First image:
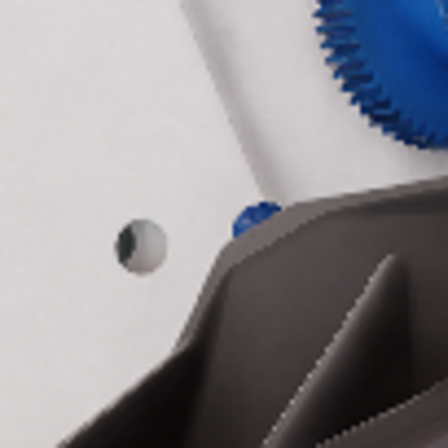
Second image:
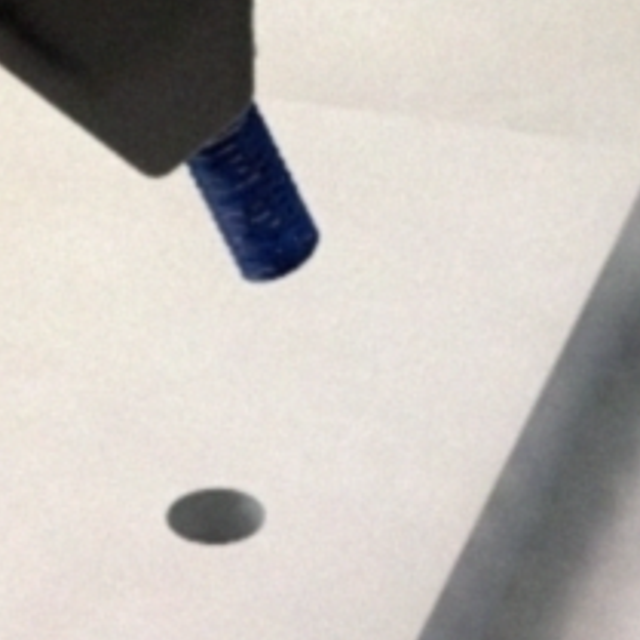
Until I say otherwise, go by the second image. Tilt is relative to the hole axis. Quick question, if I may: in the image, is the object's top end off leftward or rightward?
It is off 22° leftward.

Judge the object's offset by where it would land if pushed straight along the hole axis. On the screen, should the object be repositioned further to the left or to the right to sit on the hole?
It should be repositioned further to the left.
